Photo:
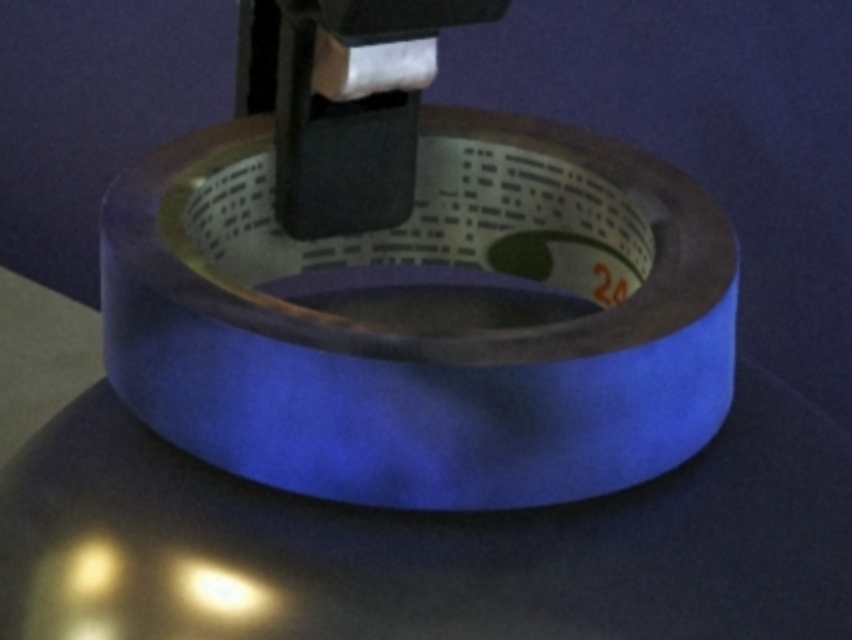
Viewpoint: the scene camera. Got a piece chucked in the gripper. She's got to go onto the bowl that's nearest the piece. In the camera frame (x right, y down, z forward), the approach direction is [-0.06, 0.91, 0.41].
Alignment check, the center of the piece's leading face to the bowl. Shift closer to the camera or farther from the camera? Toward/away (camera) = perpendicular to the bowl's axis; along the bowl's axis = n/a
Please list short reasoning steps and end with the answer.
Lower end at (420, 362), bowl at (473, 405)
Gap along the axis ≈ 1.5 mm
Pushed straight on, it lands at (420, 371)
Its miss has a component of 31.2 px farther from the camera
Scale that way ≈ 2.92 px/mm
Offset = 31.2 / 2.92 = 10.7 mm
=> closer
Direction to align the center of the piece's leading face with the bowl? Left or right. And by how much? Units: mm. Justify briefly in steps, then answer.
Lower end at (420, 362), bowl at (473, 405)
Gap along the axis ≈ 1.5 mm
Pushed straight on, it lands at (420, 371)
Its miss has a component of 55.4 px left
Scale that way ≈ 6.64 px/mm
Offset = 55.4 / 6.64 = 8.3 mm
=> right, 8.3 mm
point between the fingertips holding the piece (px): (322, 200)
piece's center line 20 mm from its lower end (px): (426, 242)
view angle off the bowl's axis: 64 degrees
